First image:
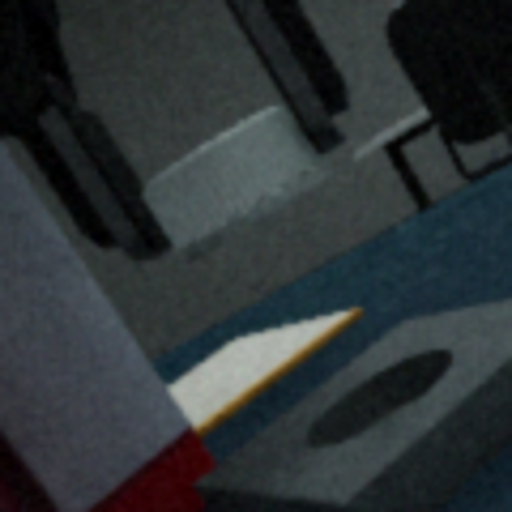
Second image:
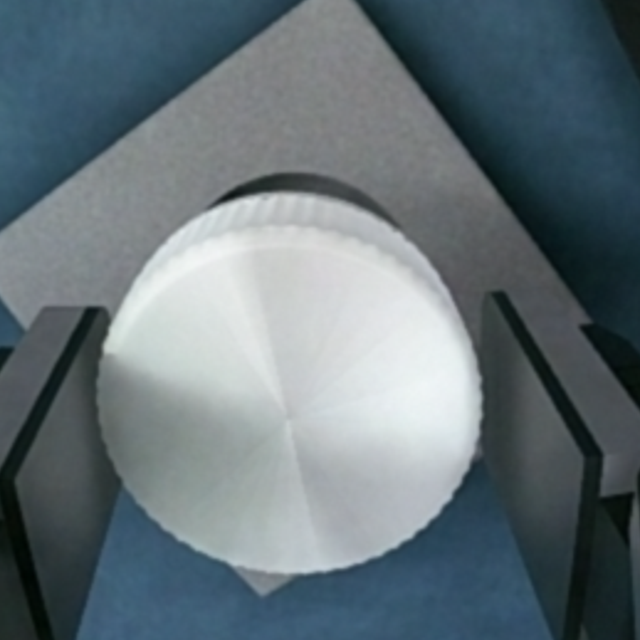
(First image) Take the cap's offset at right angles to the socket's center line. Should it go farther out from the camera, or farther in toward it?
Farther out from the camera, 7.1 mm.
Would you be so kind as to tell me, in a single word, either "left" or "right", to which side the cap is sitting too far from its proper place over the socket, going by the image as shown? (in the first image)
left
